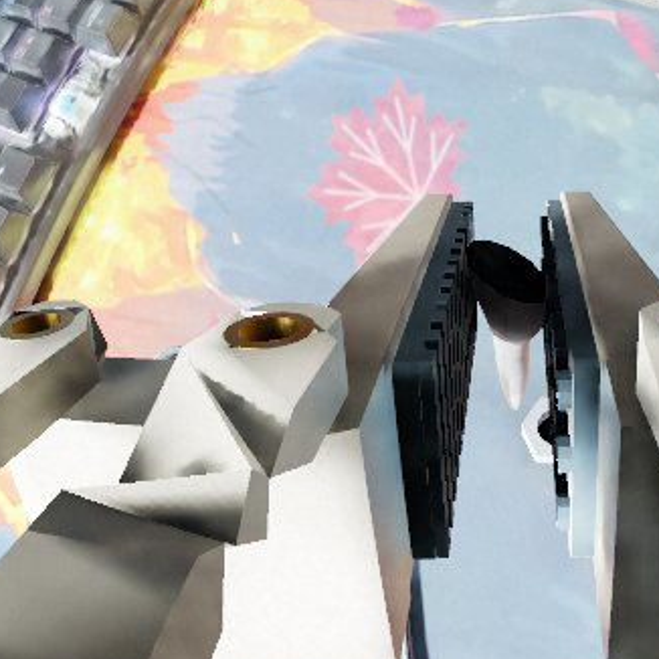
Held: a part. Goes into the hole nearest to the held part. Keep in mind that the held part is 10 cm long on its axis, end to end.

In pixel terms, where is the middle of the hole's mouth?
[556, 426]

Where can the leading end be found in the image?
[515, 402]

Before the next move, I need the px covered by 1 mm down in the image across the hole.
4.0

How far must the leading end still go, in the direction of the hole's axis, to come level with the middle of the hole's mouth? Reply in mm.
Unclear from nearly end-on: roughly 0 to 4 mm. A side view would help.

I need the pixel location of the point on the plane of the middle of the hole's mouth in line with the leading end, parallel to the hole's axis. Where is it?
[515, 402]

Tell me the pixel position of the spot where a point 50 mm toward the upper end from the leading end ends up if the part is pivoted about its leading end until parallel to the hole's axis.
[511, 359]

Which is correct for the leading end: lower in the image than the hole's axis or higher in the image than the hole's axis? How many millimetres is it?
Higher, 6 mm

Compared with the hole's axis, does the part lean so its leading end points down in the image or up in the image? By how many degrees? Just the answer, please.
0 deg
